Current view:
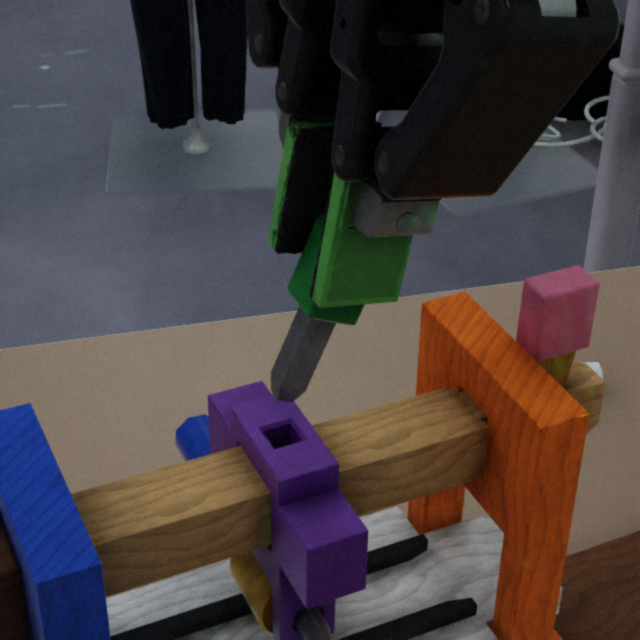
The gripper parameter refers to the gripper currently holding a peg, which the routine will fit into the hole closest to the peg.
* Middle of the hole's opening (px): (282, 433)
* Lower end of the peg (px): (281, 396)
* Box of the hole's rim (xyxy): [260, 419, 304, 448]
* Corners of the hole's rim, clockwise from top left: (260, 428), (291, 419), (304, 438), (274, 448)
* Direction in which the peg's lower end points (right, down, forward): [-0.38, 0.85, 0.37]
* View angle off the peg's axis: 64°
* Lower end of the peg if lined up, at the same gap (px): (282, 396)
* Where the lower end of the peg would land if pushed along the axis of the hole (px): (281, 433)
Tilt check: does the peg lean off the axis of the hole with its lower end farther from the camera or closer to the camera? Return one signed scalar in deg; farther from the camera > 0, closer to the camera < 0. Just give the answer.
-10
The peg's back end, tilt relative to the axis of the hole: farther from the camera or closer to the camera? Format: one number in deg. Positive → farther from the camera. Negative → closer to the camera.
10
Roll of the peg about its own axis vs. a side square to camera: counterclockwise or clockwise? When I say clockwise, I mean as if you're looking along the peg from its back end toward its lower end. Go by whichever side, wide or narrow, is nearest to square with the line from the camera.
Counterclockwise
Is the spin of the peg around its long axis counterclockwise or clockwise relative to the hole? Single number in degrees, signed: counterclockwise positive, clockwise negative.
-3
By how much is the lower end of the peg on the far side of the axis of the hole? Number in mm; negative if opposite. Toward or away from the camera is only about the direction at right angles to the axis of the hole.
-0.1
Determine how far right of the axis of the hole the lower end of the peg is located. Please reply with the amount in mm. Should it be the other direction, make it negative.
-0.2
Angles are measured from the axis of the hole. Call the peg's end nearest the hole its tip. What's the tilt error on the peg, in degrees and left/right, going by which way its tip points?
22° left
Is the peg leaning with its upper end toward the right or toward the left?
Its upper end is leaning toward the right.
